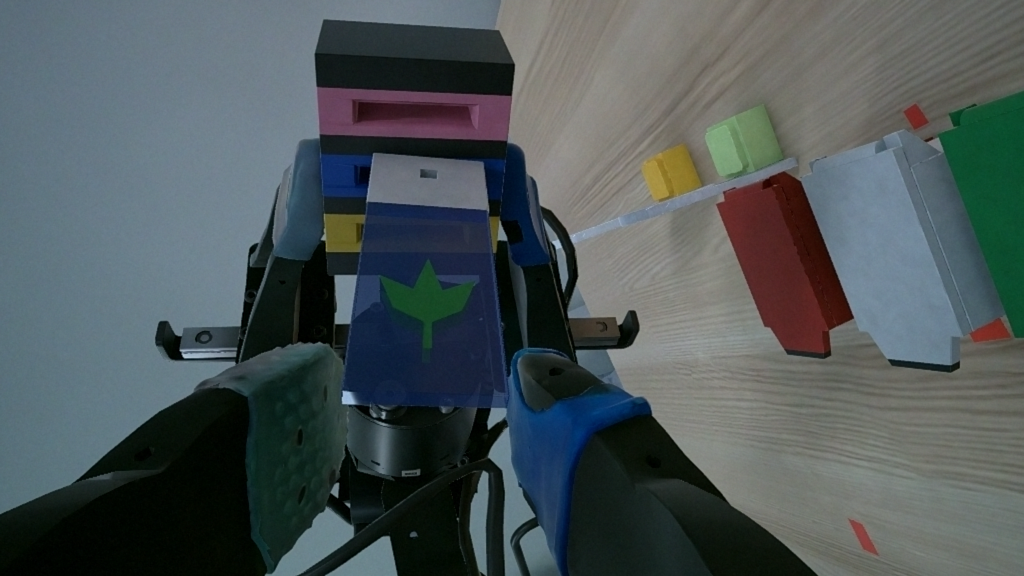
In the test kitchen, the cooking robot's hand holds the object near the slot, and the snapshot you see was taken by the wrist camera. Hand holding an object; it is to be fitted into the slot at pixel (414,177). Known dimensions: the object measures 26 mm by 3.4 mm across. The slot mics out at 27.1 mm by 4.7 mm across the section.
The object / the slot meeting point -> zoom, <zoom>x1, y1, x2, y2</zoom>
<zoom>230, 90, 650, 510</zoom>
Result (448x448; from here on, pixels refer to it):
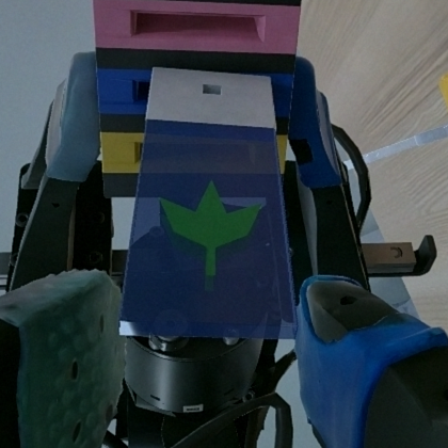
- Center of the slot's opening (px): [197, 93]
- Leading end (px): [211, 77]
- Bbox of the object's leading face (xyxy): [152, 66, 270, 89]
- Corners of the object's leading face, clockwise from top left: [153, 66], [270, 75], [268, 89], [152, 79]
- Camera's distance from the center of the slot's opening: 17.4 cm
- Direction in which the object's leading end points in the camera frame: [-0.09, -0.62, 0.78]
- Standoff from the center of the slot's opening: 1.4 mm
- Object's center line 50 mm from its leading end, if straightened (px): [225, 206]
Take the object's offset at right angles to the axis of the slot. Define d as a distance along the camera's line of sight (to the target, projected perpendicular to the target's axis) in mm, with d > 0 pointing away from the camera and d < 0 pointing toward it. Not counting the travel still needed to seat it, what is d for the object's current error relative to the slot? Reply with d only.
-4.3
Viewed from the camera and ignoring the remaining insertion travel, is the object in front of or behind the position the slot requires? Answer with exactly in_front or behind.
in_front
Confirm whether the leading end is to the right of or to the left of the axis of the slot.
Right
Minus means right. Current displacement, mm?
-3.6 mm
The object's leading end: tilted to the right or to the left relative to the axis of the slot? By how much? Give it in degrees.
Right, 3°
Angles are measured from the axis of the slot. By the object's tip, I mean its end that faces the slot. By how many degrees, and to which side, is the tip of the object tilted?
3° to the right
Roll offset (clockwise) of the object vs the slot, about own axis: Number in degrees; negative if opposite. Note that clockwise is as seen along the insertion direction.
2
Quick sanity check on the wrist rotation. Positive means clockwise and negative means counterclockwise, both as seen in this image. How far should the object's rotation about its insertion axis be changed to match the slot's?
-2°
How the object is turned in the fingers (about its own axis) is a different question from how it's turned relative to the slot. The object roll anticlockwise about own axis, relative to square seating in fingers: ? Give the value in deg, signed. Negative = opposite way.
-7
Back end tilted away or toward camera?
away
